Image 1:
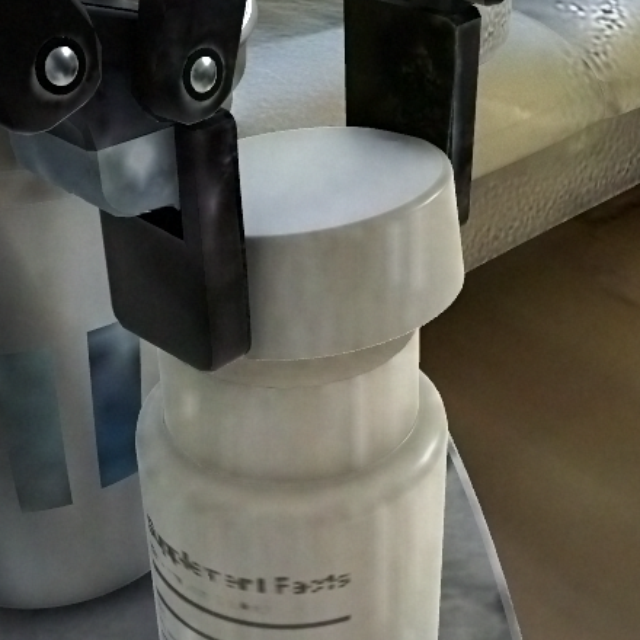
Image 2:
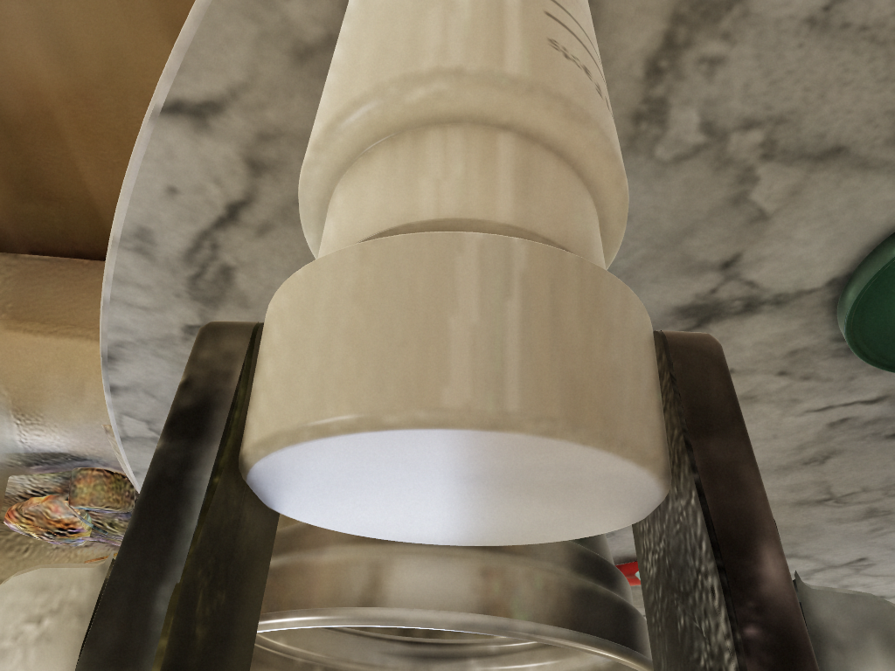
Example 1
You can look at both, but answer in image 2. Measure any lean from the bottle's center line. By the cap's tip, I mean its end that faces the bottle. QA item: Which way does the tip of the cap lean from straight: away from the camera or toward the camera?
The tip leans 9.9° toward the camera.
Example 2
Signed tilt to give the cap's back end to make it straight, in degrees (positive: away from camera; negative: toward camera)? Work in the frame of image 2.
-9.9°
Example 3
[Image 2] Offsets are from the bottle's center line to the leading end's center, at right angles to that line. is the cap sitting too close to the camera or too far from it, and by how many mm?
too close to the camera, 5.7 mm
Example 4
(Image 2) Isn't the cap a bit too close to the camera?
Yes
